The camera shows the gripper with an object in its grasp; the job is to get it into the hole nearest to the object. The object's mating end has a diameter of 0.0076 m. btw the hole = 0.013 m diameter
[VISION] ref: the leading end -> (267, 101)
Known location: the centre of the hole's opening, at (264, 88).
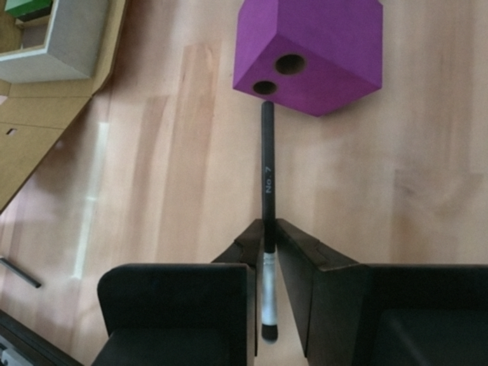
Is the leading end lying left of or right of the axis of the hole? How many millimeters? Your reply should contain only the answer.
1.9 mm right
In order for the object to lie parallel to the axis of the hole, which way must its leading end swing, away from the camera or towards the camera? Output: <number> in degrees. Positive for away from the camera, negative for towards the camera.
9
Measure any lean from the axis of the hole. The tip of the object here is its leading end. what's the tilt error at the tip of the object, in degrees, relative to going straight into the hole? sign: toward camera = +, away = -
+9°
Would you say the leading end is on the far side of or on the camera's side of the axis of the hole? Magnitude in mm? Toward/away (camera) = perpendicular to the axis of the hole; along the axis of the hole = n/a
3.0 mm to the camera's side
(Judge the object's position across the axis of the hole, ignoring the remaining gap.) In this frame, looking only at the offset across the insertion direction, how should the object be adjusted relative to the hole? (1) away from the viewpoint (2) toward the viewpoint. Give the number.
1
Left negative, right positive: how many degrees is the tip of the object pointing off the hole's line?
-4°
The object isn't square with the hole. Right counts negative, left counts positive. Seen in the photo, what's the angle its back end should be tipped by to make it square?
4°
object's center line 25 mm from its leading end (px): (267, 148)
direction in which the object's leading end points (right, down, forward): [-0.02, -1.00, -0.07]
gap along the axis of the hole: 8.9 mm
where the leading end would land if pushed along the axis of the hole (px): (268, 85)
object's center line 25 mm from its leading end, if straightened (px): (264, 147)
